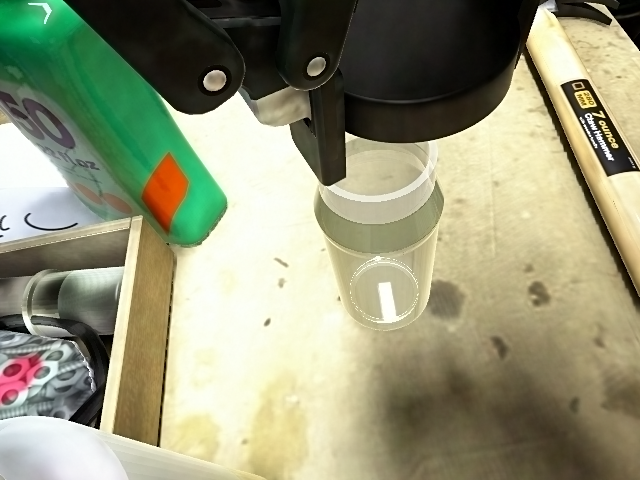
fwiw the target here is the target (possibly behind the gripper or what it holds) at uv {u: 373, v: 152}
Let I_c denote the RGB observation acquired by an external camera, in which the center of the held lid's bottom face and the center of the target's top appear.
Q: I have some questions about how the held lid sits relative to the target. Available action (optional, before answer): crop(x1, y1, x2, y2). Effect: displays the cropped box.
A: crop(260, 0, 580, 320)
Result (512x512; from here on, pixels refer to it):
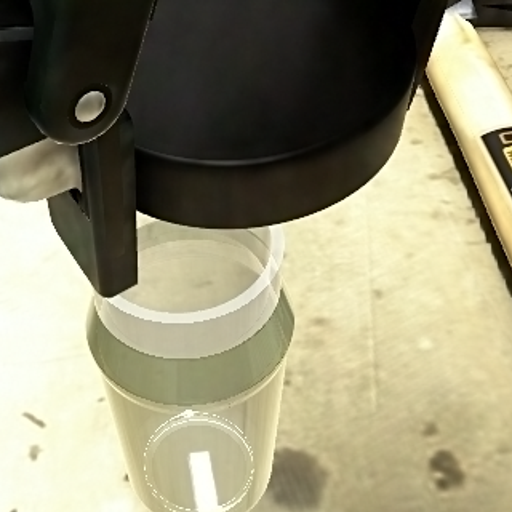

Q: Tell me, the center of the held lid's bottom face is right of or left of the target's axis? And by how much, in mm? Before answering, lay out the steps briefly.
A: Lower end at (235, 116), target at (182, 244)
Gap along the axis ≈ 33.0 mm
Pushed straight on, it lands at (233, 257)
Its miss has a component of 50.5 px right
Scale that way ≈ 5.05 px/mm
Offset = 50.5 / 5.05 = 10.0 mm
Answer: Right, 10.0 mm

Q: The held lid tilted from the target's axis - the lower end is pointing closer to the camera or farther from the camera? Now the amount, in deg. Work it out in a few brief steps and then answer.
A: Lower end at (235, 116)
10 mm back along its center line: (235, 58)
If it were straight, that would be at (236, 59)
The difference has a component of 0.3 px farther from the camera
At about 4.11 px/mm, that's 0.3 / 4.11 = 0.1 mm
Its upper end leans asin(0.1 / 10) = 1° that way, so its lower end points closer to the camera
Answer: Closer, 1 degree

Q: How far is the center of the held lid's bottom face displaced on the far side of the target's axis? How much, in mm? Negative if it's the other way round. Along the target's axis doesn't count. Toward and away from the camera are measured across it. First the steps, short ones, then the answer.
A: Lower end at (235, 116), target at (182, 244)
Gap along the axis ≈ 33.0 mm
Pushed straight on, it lands at (233, 257)
Its miss has a component of 16.4 px closer to the camera
Scale that way ≈ 3.72 px/mm
Offset = 16.4 / 3.72 = 4.4 mm
Answer: -4.4
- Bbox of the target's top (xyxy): [83, 175, 284, 323]
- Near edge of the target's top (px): (182, 324)
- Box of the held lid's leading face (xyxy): [80, 25, 403, 230]
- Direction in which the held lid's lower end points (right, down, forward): [0.16, 0.54, 0.83]
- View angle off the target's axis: 43 degrees
